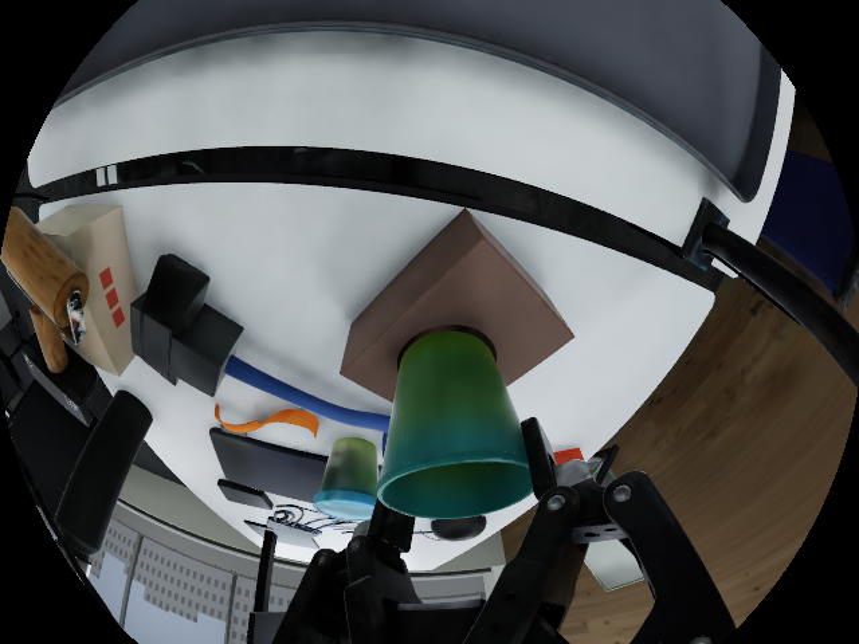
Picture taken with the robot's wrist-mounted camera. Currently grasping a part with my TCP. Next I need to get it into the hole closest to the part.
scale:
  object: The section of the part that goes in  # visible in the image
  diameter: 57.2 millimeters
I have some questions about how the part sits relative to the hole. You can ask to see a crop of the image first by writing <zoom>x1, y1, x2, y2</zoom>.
<zoom>280, 260, 570, 550</zoom>
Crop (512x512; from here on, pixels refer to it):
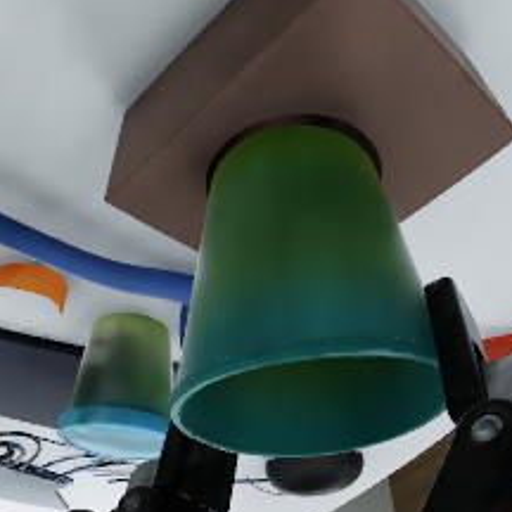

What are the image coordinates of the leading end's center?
[293, 186]

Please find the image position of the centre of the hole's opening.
[295, 185]

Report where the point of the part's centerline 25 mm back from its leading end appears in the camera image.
[300, 246]

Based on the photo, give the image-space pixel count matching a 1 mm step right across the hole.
3.1

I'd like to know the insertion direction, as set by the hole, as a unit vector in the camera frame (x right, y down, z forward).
[-0.06, -0.59, 0.81]

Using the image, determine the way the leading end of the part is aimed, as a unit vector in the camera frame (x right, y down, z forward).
[-0.04, -0.58, 0.81]

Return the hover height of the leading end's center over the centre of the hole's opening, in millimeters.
3.2 mm

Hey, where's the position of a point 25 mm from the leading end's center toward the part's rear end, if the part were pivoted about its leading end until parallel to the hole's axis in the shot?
[302, 247]

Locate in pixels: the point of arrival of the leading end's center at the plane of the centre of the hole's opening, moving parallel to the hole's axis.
[292, 179]
